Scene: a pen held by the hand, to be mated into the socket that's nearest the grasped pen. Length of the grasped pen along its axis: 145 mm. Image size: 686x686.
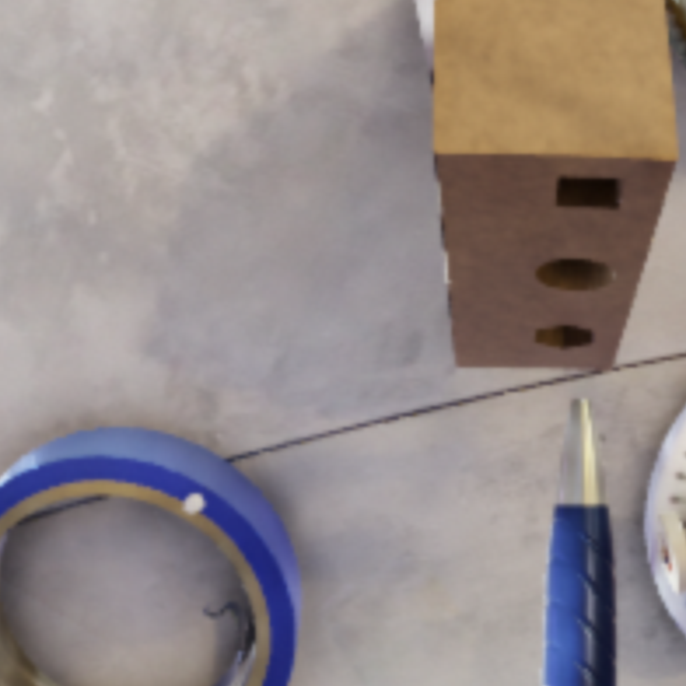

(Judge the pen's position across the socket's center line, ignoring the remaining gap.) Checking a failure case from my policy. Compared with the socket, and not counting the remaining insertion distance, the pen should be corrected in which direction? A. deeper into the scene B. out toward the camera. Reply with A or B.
A
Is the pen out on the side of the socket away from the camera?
No
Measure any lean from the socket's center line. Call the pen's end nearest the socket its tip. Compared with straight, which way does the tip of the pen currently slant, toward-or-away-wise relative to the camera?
Toward the camera
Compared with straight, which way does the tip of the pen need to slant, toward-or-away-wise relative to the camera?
Away from the camera
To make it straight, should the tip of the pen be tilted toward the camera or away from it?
The tip should be tilted 12° away from the camera.
